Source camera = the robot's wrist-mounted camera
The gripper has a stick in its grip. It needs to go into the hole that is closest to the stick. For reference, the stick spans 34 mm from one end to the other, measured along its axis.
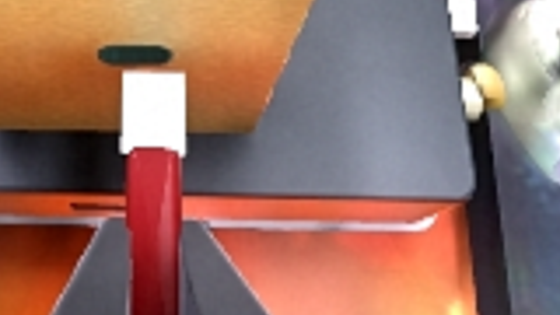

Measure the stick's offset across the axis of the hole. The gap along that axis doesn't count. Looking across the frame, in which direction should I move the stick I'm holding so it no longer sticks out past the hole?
To the left.

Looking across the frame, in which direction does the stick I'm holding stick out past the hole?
To the right.

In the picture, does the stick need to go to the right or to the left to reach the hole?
It needs to go to the left.
